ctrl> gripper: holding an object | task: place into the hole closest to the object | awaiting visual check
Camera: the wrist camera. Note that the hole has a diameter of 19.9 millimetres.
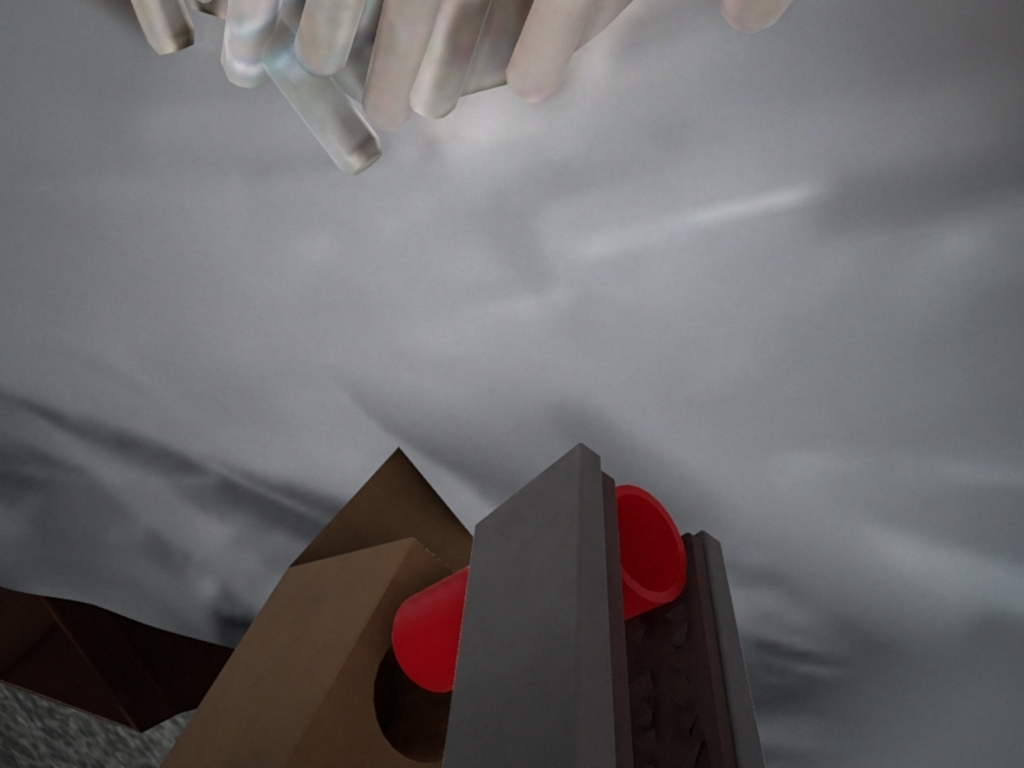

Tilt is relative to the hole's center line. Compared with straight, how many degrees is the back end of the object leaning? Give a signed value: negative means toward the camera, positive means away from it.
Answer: +6.2°

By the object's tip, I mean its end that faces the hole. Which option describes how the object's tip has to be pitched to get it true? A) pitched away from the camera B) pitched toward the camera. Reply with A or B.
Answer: A

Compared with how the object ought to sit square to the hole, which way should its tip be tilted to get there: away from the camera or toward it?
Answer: Away from the camera

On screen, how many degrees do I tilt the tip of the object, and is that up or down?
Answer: 12.8°, up

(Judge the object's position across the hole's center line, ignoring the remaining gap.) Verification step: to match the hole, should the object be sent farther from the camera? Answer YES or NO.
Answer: YES

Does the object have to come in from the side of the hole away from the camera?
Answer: No

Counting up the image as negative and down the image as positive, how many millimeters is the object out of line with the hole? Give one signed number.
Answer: -7.3 mm
